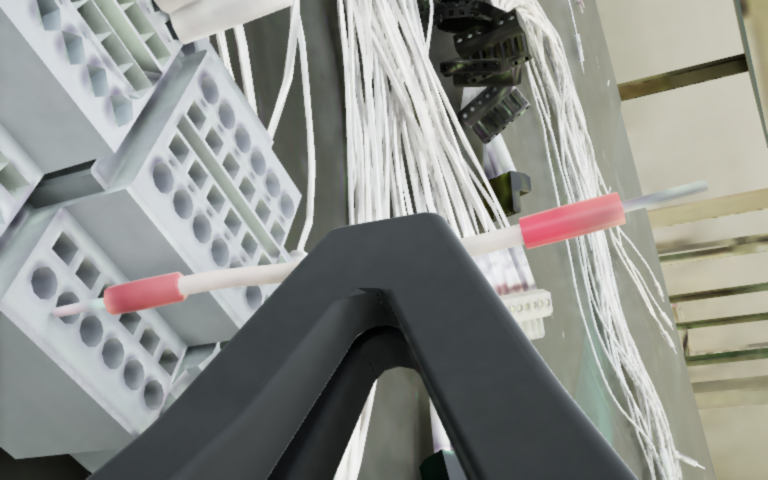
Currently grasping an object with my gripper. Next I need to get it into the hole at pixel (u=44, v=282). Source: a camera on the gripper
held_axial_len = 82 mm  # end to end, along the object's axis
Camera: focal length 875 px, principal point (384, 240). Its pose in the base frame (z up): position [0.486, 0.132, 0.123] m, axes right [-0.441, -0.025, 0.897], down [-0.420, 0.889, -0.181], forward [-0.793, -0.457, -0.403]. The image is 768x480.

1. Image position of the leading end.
(55, 312)
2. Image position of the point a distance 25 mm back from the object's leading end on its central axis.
(230, 277)
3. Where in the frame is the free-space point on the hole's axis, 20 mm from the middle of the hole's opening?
(165, 256)
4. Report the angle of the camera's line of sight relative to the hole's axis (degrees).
45
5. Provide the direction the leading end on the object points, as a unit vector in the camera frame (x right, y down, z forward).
[-0.96, 0.19, 0.21]
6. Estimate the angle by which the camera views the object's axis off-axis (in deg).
57
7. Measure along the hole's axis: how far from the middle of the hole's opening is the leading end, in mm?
1.0 mm
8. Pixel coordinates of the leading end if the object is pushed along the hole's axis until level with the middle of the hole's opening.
(49, 313)
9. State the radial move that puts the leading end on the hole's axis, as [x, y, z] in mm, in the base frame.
[1.9, -3.7, 0.0]
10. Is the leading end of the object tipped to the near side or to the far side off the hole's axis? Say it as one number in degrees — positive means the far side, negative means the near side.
-11
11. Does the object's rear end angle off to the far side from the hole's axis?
yes
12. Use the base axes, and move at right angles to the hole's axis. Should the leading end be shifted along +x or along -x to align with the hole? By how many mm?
1.9 mm +x
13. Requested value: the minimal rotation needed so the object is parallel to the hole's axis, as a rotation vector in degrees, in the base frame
[-6, 10, 0]
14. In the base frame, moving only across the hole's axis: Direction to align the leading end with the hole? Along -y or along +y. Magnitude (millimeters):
3.7 mm -y
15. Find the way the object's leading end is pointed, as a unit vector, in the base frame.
[0.17, 0.10, -0.98]
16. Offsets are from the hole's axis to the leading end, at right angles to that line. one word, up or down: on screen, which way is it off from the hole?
down
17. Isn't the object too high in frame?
No
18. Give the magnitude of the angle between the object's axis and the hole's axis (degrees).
11
